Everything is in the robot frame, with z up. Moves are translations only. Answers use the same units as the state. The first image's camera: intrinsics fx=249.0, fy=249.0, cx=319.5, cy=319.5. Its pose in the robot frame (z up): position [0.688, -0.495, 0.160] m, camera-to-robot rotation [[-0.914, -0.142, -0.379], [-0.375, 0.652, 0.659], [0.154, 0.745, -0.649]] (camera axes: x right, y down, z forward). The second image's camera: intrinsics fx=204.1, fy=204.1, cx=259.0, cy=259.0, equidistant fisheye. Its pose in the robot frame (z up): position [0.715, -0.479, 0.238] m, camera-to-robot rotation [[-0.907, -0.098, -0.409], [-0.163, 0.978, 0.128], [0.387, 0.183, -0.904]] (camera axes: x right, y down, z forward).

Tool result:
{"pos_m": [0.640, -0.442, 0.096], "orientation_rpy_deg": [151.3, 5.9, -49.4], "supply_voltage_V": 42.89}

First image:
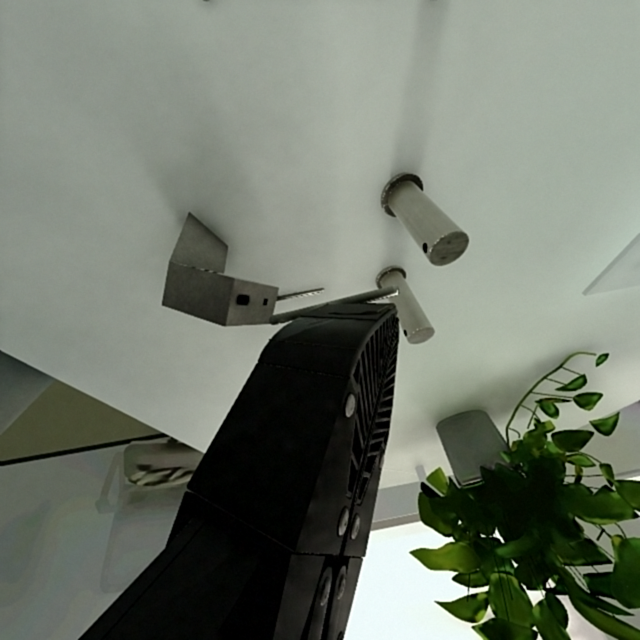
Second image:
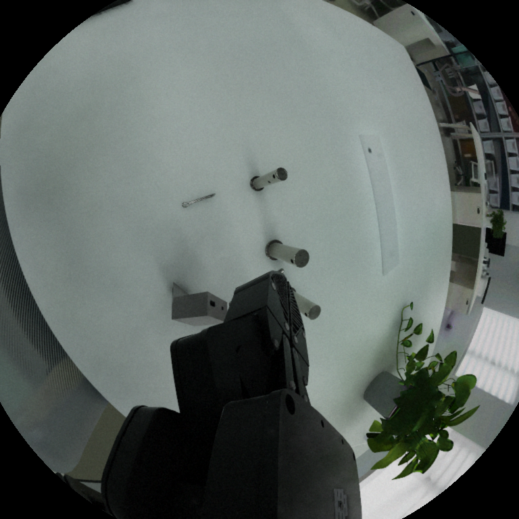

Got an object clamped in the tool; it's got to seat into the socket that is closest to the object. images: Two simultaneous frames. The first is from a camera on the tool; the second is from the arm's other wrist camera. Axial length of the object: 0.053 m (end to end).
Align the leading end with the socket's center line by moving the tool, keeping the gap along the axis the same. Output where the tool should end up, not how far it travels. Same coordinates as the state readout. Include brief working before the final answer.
Now at [0.640, -0.442, 0.096]
Move by [-0.002, -0.003, -0.005]
x: 0.640 - 0.002 = 0.638
y: -0.442 - 0.003 = -0.445
z: 0.096 - 0.005 = 0.091
Final answer: [0.638, -0.445, 0.091]

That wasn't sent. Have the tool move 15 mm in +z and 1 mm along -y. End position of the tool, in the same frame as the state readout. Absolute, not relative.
[0.640, -0.443, 0.111]
